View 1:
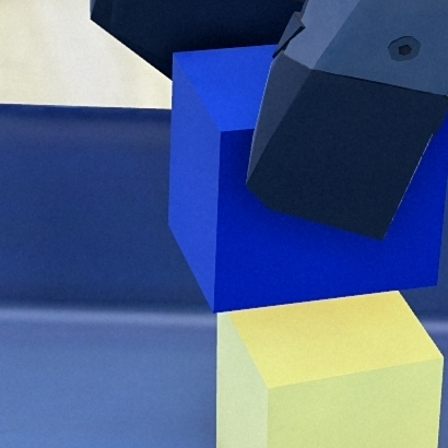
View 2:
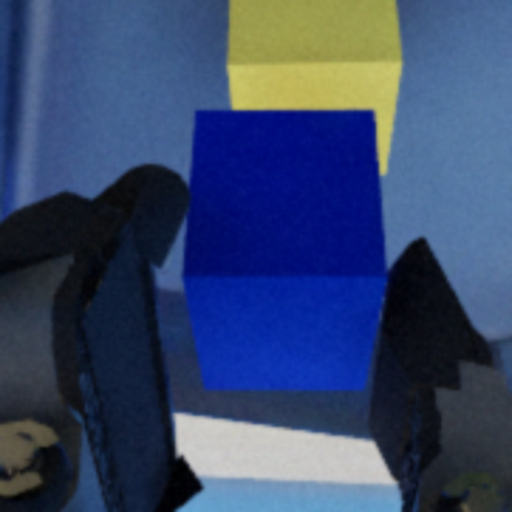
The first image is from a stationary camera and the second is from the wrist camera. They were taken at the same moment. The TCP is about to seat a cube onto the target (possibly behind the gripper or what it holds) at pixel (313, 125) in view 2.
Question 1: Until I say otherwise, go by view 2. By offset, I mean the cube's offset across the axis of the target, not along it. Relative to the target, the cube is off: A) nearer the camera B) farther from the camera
B

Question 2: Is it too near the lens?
No

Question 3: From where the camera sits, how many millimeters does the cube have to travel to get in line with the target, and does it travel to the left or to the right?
5 mm, to the right

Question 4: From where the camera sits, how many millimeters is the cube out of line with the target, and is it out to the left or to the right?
5 mm, to the left

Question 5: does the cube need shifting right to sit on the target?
yes

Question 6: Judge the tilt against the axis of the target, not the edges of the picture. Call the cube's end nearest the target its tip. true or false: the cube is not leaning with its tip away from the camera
false

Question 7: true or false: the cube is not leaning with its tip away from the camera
false

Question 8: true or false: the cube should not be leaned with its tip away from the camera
true
